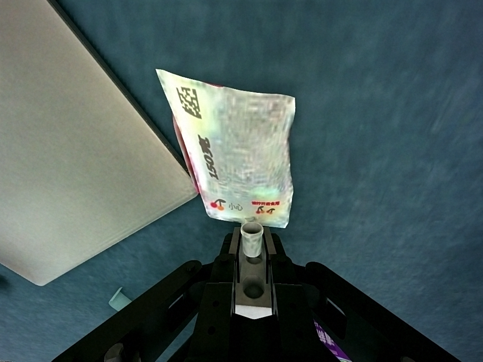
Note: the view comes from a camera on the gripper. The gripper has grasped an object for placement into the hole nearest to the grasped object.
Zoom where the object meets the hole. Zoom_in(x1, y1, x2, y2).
zoom_in(200, 180, 330, 310)
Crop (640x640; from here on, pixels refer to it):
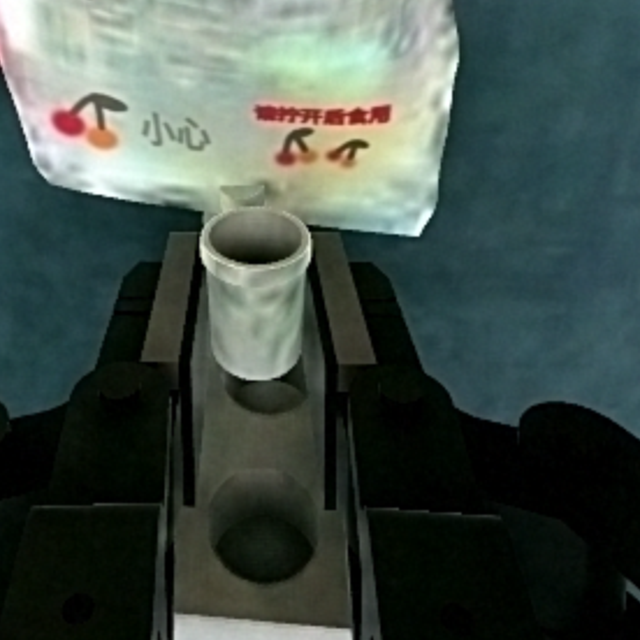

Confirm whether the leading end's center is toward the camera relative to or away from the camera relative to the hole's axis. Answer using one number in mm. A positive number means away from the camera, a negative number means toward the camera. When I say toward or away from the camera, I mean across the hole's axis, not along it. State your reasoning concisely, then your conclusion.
Leading end at (256, 351), hole at (262, 521)
Gap along the axis ≈ 28.7 mm
Pushed straight in, it lands at (260, 470)
Its miss has a component of 51.4 px away from the camera
Scale that way ≈ 5.74 px/mm
Offset = 51.4 / 5.74 = 9.0 mm
=> 9.0

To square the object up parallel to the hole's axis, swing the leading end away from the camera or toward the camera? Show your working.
Leading end at (256, 351)
20 mm back along its center line: (255, 245)
If it were straight, that would be at (253, 255)
The difference has a component of 10.7 px away from the camera
At about 4.49 px/mm, that's 10.7 / 4.49 = 2.4 mm
Its tail end leans asin(2.4 / 20) = 7° that way, so its leading end points toward the camera
=> Away
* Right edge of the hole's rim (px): (319, 521)
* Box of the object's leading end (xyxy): [212, 321, 301, 386]
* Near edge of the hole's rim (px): (265, 583)
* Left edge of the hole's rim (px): (206, 521)
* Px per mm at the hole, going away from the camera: 6.1
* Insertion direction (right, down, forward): [0.05, 0.92, 0.39]
